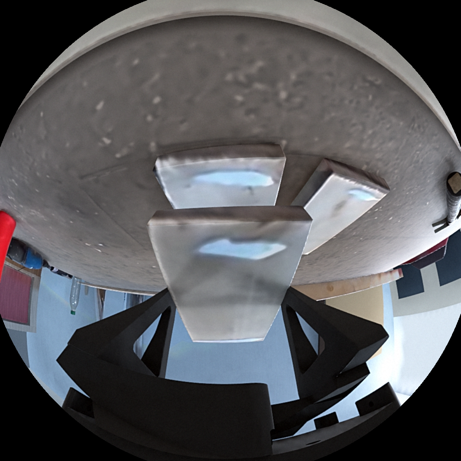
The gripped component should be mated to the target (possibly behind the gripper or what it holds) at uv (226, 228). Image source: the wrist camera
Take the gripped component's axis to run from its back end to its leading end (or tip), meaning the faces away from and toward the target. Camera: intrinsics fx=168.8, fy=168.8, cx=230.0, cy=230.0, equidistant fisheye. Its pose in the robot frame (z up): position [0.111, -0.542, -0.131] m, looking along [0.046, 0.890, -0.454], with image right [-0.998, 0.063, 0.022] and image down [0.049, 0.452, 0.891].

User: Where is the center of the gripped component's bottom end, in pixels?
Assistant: (227, 295)

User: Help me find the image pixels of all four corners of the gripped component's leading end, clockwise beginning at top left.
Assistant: (152, 206), (302, 206), (261, 330), (193, 330)

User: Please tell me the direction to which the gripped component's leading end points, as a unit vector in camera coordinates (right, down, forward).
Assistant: [-0.02, -0.56, 0.83]

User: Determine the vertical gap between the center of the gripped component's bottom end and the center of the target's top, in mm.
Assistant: 60

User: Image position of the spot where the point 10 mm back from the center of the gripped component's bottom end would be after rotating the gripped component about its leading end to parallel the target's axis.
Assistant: (227, 308)

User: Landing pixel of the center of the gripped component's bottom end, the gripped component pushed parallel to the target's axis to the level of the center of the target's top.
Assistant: (226, 227)

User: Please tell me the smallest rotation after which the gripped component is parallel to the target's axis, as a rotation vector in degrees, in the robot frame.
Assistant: [-29, 2, 0]

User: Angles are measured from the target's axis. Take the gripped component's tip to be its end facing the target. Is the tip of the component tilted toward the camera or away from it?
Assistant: away

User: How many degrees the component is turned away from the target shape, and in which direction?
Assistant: 5° clockwise

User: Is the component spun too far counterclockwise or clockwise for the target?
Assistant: Clockwise

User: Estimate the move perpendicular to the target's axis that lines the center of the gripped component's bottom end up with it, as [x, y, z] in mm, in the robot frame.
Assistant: [0.3, 2.4, 0.0]
